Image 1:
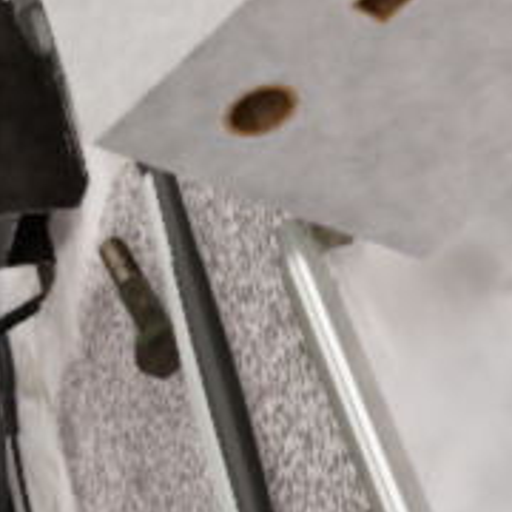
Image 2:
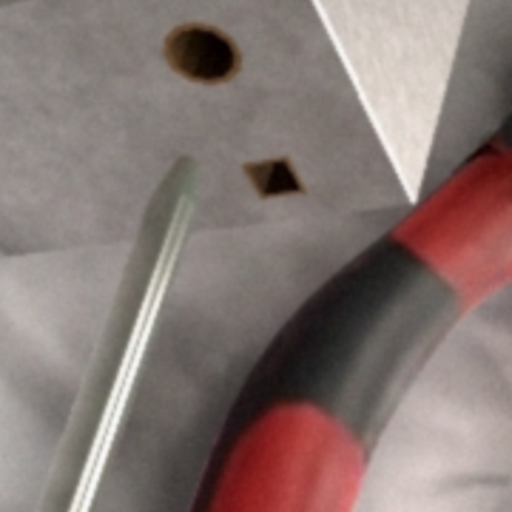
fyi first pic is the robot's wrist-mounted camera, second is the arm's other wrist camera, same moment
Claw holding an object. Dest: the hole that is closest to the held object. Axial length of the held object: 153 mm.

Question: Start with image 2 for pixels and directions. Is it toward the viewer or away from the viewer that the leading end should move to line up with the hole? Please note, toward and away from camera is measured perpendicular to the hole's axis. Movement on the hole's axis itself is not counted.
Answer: Away
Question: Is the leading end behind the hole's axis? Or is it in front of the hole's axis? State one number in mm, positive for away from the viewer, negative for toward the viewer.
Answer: -2.8
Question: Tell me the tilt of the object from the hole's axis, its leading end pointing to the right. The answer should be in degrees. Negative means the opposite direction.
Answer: -1
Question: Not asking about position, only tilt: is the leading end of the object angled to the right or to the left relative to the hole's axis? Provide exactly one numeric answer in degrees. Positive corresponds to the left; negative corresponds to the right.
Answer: 1
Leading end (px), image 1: [286, 228]
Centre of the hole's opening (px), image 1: [261, 110]
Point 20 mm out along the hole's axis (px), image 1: [322, 255]
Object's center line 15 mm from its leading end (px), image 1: [337, 352]
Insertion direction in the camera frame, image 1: [-0.36, -0.67, 0.64]
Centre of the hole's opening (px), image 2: [202, 54]
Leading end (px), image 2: [187, 163]
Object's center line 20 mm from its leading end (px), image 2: [132, 320]
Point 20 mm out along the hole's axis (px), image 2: [149, 191]
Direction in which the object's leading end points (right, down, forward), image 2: [0.31, -0.83, 0.46]
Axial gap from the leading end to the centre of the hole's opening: 17.3 mm
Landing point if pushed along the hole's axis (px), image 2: [232, 45]
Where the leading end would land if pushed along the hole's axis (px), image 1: [235, 103]
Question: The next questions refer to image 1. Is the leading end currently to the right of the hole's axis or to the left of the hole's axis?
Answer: Left
